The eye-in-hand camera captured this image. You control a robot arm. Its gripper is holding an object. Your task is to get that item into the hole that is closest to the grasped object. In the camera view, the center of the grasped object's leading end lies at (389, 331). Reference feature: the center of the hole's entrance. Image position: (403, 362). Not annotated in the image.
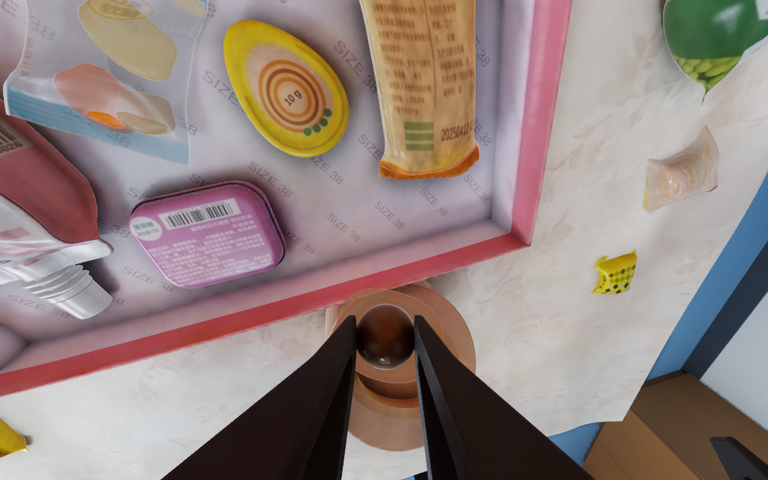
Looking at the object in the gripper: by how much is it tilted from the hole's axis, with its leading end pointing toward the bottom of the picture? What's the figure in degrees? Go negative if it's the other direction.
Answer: 6

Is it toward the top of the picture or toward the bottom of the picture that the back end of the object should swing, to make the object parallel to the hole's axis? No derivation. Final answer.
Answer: Down

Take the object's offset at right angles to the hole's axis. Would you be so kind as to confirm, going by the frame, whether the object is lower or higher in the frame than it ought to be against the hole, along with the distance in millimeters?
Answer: Higher, 20 mm

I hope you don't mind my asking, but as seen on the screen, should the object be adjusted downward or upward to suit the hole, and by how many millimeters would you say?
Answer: Downward, 20 mm

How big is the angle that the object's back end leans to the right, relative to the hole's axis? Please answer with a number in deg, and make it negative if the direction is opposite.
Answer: -11

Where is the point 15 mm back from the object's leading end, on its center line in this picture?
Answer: (389, 334)

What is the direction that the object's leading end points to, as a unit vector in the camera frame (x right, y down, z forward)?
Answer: [0.02, 0.29, 0.96]

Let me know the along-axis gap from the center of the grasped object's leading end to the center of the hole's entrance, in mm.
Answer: 21 mm

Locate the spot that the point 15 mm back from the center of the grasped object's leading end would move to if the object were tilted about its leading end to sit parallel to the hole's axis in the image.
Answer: (396, 338)

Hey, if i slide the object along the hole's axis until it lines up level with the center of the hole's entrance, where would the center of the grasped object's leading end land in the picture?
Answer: (382, 325)

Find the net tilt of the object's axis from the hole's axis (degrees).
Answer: 13°
